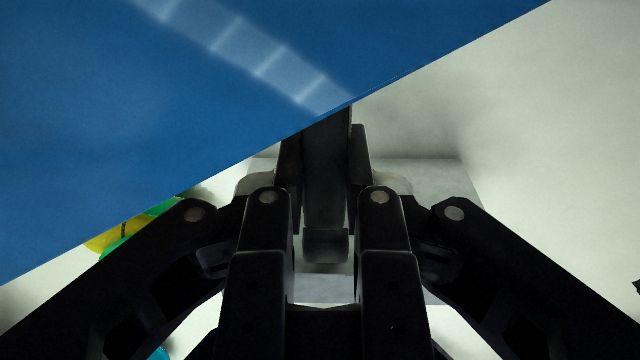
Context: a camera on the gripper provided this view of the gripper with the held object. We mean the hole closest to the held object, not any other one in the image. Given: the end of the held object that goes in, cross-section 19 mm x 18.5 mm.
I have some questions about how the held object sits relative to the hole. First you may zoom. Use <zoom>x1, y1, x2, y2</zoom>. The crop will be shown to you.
<zoom>180, 40, 460, 320</zoom>
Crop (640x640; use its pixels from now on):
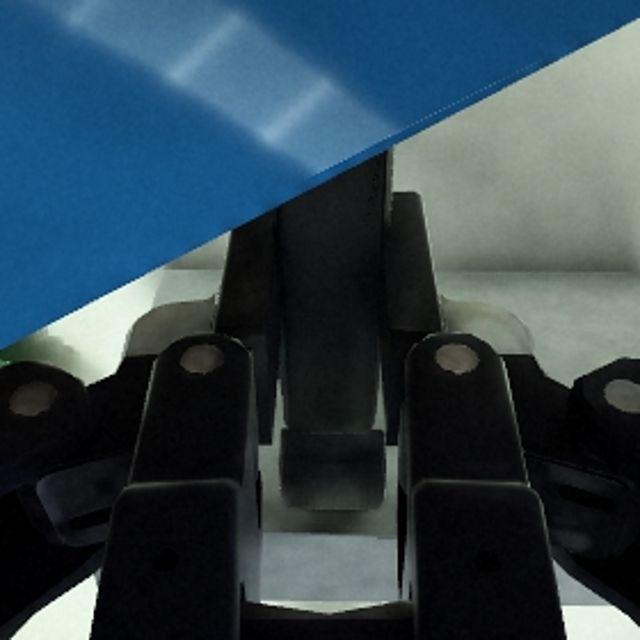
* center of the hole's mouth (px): (331, 466)
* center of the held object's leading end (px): (328, 396)
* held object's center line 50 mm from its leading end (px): (326, 198)
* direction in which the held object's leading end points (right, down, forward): [0.01, 0.66, 0.75]
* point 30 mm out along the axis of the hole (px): (330, 351)
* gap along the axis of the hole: 0.0135 m
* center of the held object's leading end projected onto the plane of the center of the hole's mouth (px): (328, 444)
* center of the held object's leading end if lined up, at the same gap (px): (331, 418)
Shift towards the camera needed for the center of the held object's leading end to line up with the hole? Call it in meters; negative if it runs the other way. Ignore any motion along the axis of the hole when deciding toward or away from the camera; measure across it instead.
+0.0060
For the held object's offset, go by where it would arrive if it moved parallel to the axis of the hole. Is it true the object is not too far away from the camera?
No
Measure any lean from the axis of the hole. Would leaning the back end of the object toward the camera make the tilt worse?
Yes
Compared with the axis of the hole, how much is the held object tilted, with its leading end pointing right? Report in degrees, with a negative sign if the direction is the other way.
0
